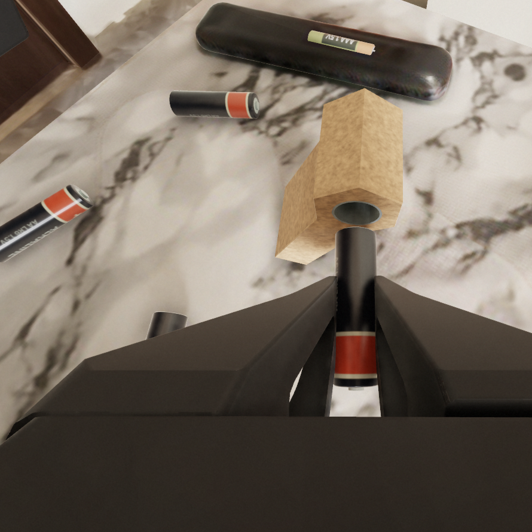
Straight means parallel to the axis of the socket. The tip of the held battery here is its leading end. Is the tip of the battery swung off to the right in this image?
No.
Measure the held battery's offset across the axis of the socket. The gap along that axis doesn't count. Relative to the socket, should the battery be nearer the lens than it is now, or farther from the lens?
Nearer
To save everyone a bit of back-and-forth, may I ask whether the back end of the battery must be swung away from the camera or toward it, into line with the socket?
Toward
